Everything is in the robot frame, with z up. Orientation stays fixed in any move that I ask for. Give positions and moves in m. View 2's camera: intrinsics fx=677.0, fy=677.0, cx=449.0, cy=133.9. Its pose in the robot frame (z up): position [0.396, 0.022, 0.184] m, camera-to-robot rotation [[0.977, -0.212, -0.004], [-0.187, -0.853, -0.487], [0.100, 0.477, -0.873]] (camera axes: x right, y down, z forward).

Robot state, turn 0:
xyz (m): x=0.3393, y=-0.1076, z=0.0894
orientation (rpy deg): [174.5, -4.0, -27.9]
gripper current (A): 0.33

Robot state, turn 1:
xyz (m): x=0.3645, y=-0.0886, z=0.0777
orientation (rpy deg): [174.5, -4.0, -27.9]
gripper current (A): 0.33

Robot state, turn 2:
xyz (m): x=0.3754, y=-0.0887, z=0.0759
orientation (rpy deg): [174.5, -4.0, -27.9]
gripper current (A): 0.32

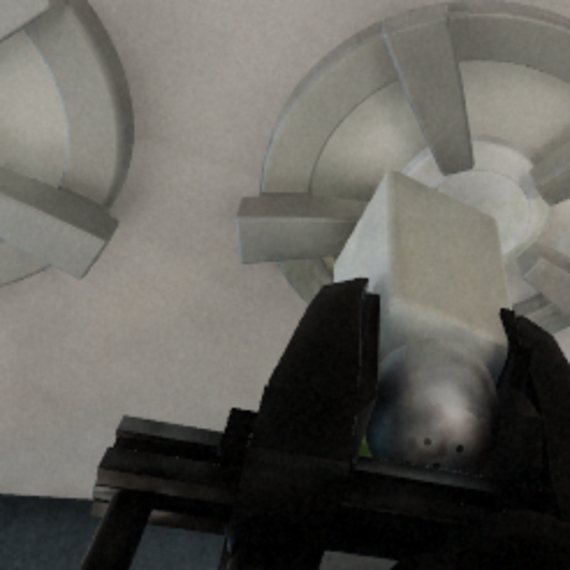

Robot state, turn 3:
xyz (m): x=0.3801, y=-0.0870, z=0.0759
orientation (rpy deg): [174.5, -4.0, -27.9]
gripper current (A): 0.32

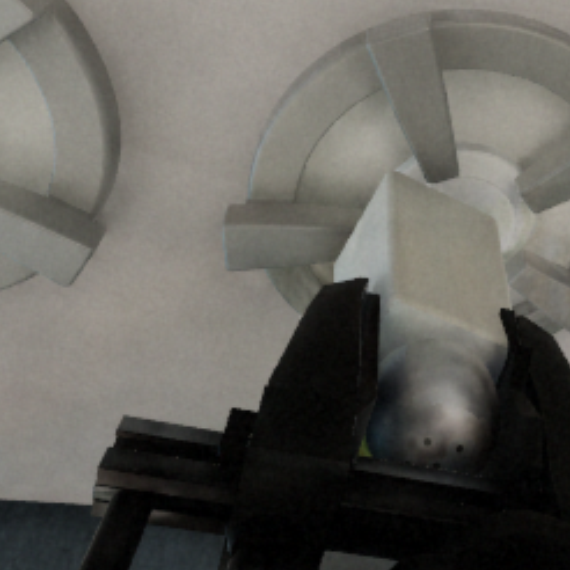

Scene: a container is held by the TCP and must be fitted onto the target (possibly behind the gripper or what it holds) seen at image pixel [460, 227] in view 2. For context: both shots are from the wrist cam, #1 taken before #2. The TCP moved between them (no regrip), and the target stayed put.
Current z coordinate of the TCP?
0.0759 m
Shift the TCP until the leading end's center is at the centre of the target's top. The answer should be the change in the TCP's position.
x=0.0128, y=-0.0116, z=-0.0186
